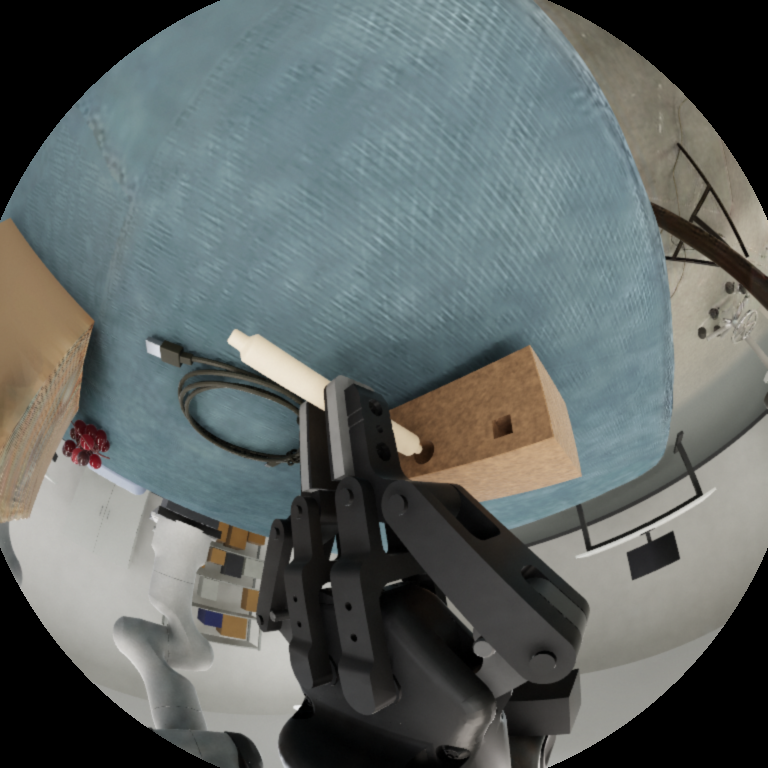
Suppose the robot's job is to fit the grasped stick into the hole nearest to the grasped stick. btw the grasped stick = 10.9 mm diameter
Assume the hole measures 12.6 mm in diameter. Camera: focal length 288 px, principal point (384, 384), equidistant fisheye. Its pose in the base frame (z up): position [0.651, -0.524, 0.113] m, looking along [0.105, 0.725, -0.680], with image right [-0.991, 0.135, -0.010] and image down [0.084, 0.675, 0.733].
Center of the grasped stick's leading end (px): (419, 450)
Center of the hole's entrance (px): (423, 452)
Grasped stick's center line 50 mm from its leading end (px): (339, 403)
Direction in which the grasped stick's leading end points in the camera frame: [0.70, 0.50, 0.51]
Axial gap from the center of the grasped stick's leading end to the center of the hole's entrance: 0.18 cm
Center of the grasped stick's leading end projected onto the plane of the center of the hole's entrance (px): (421, 451)
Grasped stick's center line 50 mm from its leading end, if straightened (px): (338, 404)

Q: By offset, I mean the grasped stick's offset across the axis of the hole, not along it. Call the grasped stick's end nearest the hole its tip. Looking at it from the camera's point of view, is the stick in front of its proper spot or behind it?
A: behind

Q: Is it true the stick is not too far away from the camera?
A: No

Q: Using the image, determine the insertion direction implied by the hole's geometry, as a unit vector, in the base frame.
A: [-0.61, 0.79, 0.00]

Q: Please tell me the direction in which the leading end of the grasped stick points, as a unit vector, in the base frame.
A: [-0.60, 0.80, 0.01]

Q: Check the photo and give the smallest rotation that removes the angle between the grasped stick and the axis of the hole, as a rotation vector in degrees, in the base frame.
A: [0, 0, 1]

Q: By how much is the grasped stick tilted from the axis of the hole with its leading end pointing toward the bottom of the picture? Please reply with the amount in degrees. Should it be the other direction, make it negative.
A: 1
